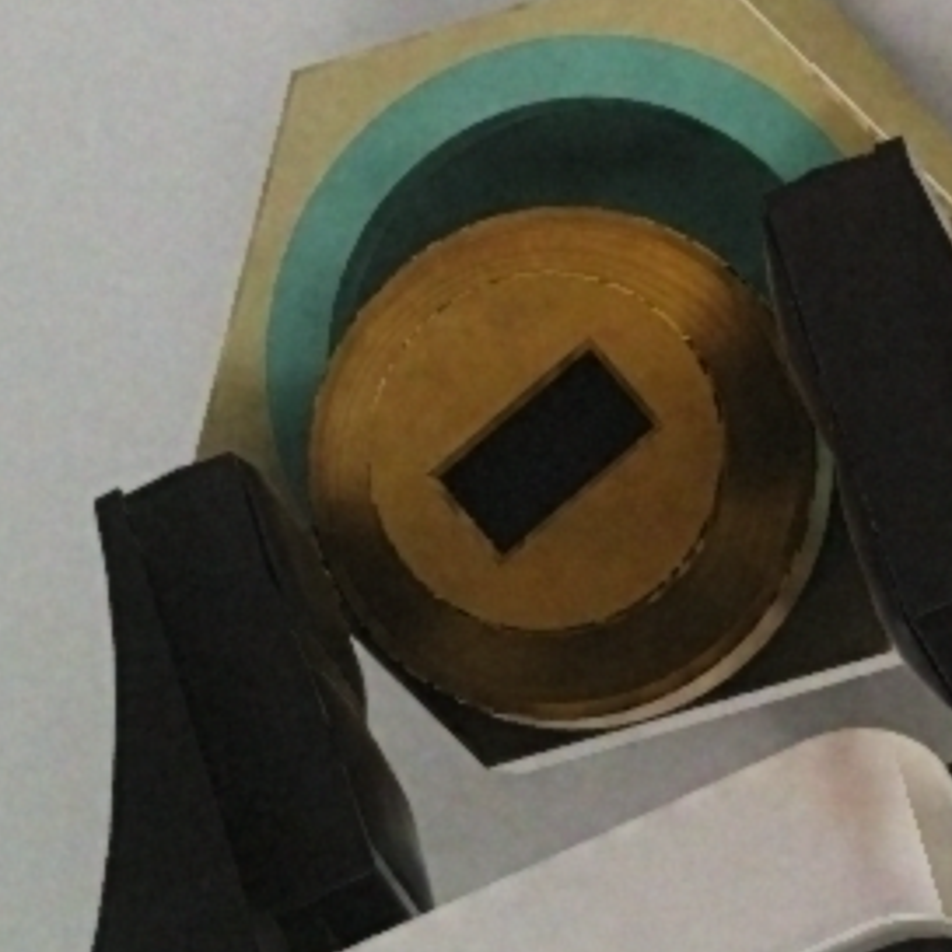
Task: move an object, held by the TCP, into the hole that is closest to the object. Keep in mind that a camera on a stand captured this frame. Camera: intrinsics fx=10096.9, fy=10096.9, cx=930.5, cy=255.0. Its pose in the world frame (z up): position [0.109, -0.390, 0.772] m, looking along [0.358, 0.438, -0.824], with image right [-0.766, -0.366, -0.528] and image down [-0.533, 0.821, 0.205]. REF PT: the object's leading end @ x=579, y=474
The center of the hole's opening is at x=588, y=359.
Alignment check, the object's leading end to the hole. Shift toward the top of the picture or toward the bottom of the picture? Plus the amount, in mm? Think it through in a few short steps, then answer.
Leading end at x=579, y=474, hole at x=588, y=359
Gap along the axis ≈ 2.2 mm
Pushed straight in, it lands at x=582, y=475
Its miss has a component of 115.7 px toward the bottom of the picture
Scale that way ≈ 11.87 px/mm
Offset = 115.7 / 11.87 = 9.7 mm
Answer: Up, 9.7 mm

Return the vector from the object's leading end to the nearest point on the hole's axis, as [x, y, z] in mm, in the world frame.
[5.0, -7.9, -2.8]

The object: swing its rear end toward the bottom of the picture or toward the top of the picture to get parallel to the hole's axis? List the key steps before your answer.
Leading end at x=579, y=474
10 mm back along its center line: x=558, y=460
If it were straight, that would be at x=563, y=468
The difference has a component of 7.8 px toward the top of the picture
At about 12.05 px/mm, that's 7.8 / 12.05 = 0.6 mm
Its rear end leans asin(0.6 / 10) = 3° that way, so its leading end points toward the bottom of the picture
Answer: Down

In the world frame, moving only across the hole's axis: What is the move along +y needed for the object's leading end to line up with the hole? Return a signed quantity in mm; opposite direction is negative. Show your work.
Move right ≈ 0.5 mm, along [-0.79, -0.41, -0.45]
Move toward the bottom of the picture ≈ -9.7 mm, along [-0.56, 0.79, 0.26]
y: 0.5 × -0.41 + -9.7 × 0.79 = -7.9 mm
Answer: -7.9

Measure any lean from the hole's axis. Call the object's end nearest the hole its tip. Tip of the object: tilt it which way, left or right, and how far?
2° to the left

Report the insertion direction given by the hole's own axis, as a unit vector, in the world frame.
[0.25, 0.45, -0.86]

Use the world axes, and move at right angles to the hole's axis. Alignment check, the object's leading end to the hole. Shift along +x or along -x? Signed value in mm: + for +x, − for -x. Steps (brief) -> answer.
Move right ≈ 0.5 mm, along [-0.79, -0.41, -0.45]
Move toward the bottom of the picture ≈ -9.7 mm, along [-0.56, 0.79, 0.26]
x: 0.5 × -0.79 + -9.7 × -0.56 = 5.0 mm
Answer: 5.0
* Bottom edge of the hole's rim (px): x=588, y=623
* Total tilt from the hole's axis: 4°
